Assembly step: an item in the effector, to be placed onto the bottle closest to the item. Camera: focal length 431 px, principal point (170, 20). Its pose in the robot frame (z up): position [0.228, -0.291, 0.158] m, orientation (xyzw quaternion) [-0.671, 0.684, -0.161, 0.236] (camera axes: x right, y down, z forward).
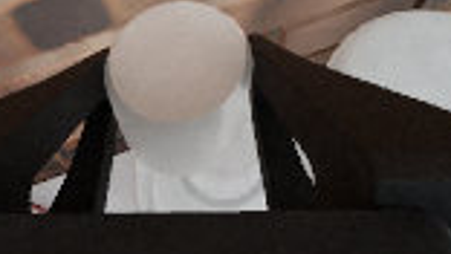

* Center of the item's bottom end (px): (183, 110)
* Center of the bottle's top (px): (222, 130)
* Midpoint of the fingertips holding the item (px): (182, 60)
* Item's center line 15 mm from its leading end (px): (180, 85)
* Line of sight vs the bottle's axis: 18 degrees
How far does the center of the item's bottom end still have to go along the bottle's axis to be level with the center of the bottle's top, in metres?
Can't tell exactly at this size: about 0.0100 to 0.0260 m. A closer look would help.
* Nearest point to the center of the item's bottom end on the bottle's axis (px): (222, 108)
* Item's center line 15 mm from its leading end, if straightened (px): (179, 89)
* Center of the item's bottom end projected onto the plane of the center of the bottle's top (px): (188, 132)
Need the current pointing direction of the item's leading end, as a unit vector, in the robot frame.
[-0.08, 0.03, -1.00]
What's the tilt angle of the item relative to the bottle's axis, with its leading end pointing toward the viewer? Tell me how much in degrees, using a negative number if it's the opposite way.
4
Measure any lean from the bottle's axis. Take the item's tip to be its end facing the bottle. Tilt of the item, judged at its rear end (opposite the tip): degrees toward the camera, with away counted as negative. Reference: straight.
-4°
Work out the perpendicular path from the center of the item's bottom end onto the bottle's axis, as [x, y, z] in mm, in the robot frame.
[0.3, -11.2, 0.0]
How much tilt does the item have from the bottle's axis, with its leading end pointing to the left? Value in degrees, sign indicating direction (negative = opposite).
2
